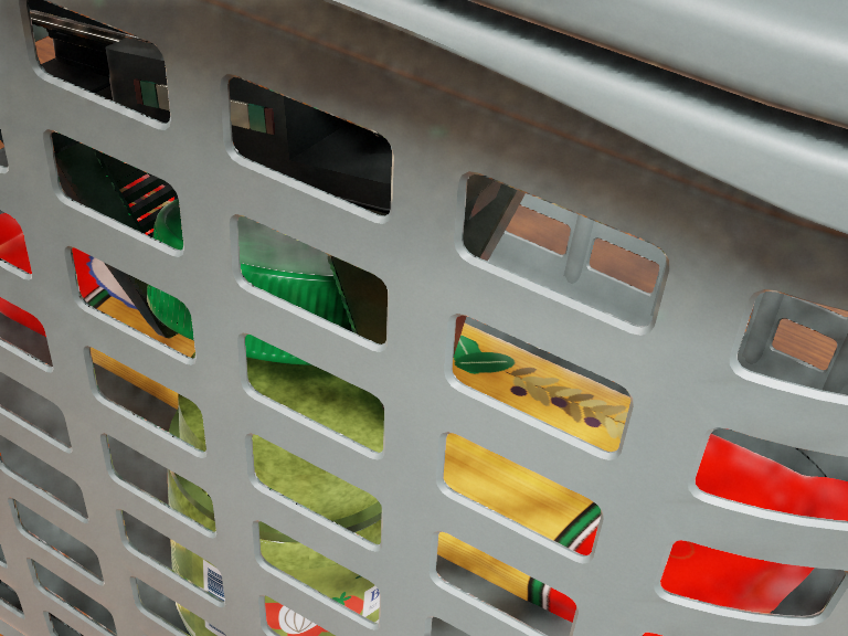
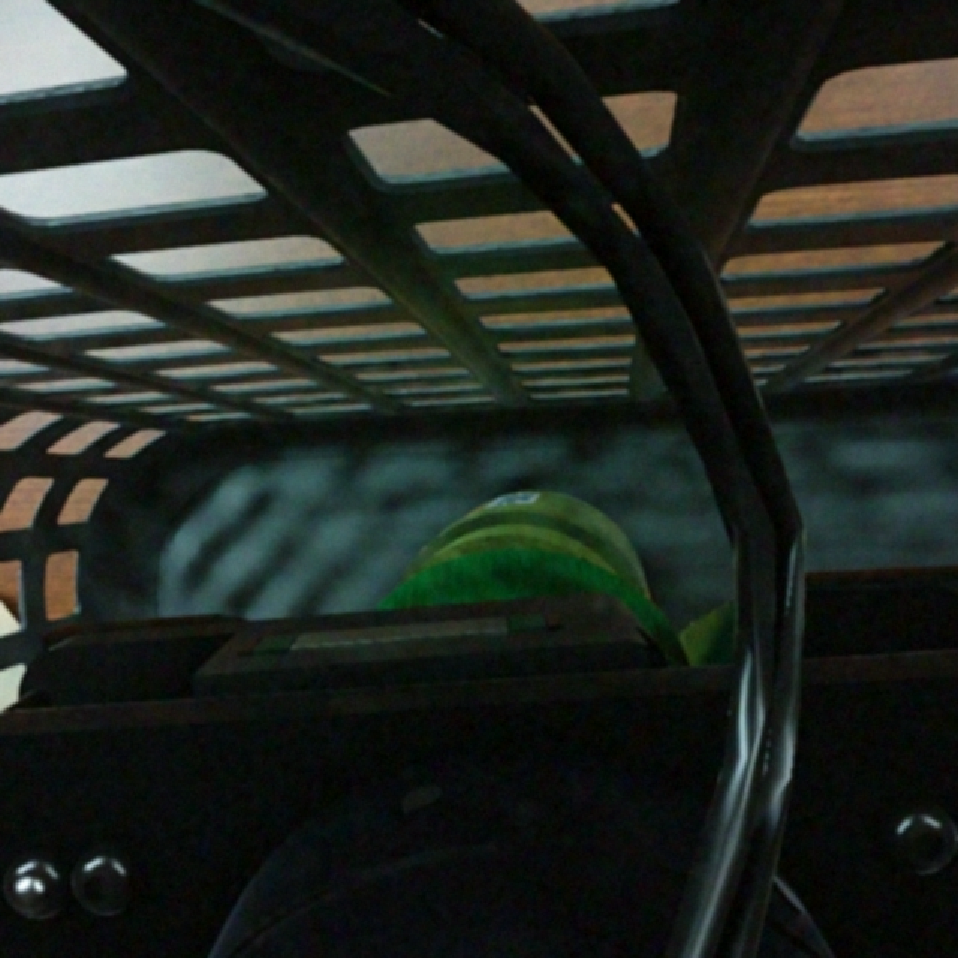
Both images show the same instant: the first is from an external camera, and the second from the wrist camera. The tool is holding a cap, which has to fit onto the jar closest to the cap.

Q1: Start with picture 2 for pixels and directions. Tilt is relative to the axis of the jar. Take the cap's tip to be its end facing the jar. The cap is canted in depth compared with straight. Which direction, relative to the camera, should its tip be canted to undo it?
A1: Away from the camera
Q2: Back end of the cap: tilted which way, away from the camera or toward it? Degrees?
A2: Away from the camera, 14°
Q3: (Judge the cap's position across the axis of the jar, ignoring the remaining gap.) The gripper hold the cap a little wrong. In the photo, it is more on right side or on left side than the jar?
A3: Right side
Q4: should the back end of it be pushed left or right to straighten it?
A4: left
